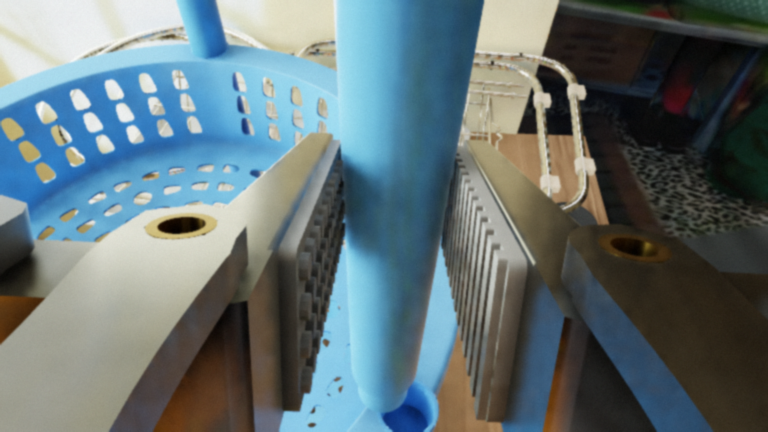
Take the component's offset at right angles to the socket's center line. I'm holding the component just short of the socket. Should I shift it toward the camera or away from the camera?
I should shift it toward the camera.
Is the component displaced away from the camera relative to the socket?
Yes
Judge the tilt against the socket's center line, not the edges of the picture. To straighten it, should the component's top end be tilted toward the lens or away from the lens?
Toward the lens, 3 degrees.
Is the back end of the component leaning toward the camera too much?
No
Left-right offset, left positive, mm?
9.4 mm
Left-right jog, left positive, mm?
-9.4 mm
